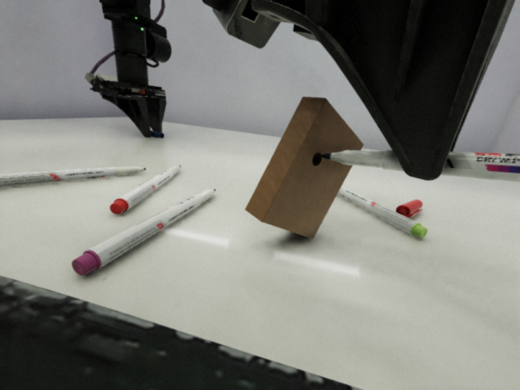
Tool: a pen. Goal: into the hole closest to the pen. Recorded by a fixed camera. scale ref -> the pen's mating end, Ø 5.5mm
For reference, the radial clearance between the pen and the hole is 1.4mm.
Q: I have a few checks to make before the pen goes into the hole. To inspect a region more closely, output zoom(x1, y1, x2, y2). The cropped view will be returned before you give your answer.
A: zoom(290, 120, 390, 220)
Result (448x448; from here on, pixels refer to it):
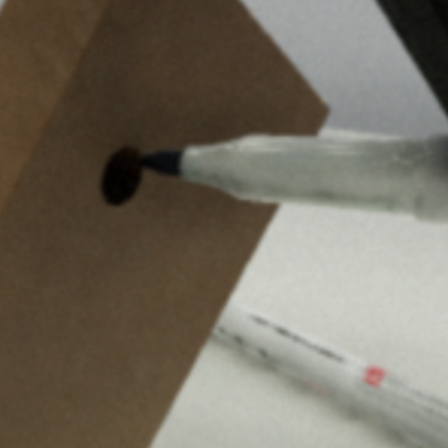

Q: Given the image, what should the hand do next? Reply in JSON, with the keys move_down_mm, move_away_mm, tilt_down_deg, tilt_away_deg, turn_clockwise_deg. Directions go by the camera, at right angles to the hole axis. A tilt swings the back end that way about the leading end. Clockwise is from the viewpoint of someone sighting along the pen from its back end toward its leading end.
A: {"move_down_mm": 2.7, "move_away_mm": -1.0, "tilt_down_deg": 11, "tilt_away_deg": -9, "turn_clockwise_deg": 0}

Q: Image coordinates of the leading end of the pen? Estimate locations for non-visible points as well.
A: (139, 160)

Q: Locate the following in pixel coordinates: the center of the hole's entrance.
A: (122, 176)

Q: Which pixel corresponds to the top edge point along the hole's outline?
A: (132, 146)

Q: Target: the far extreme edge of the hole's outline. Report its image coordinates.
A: (140, 181)

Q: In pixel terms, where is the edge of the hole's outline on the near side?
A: (103, 170)

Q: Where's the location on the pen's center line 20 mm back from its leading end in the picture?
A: (287, 170)

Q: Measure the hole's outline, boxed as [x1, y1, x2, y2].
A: [101, 146, 143, 205]

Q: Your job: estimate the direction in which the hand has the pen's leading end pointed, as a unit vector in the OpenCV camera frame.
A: [-0.74, -0.17, 0.66]

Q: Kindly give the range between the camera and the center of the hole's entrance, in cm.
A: 14.7 cm

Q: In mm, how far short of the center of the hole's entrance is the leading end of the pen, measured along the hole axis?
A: 1.1 mm

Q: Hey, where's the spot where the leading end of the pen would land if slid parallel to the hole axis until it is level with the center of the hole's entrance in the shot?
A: (133, 158)

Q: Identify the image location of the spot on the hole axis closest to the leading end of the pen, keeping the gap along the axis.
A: (128, 178)
